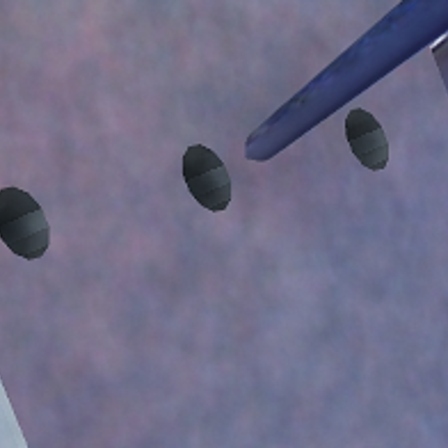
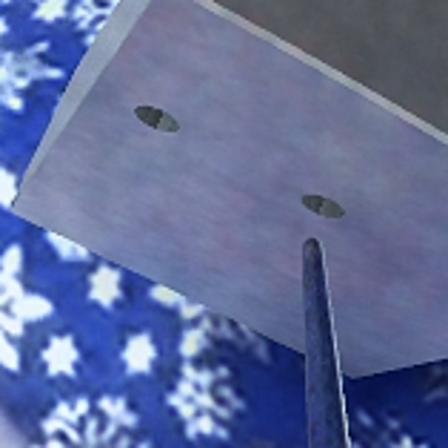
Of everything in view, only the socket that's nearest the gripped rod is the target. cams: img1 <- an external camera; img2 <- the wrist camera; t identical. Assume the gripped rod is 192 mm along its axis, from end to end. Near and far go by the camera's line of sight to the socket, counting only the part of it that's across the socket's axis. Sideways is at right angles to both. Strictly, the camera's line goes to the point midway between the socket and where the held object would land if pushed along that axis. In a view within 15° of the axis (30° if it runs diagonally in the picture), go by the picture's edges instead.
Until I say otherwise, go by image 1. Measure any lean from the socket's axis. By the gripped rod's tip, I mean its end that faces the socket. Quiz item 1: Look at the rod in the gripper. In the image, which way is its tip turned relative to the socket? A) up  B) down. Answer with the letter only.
B

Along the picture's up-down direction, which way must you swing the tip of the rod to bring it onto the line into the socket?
Upward

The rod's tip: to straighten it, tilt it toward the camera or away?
Away, by 20°.

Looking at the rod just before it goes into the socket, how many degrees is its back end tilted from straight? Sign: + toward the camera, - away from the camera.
-20°

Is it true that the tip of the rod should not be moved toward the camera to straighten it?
Yes
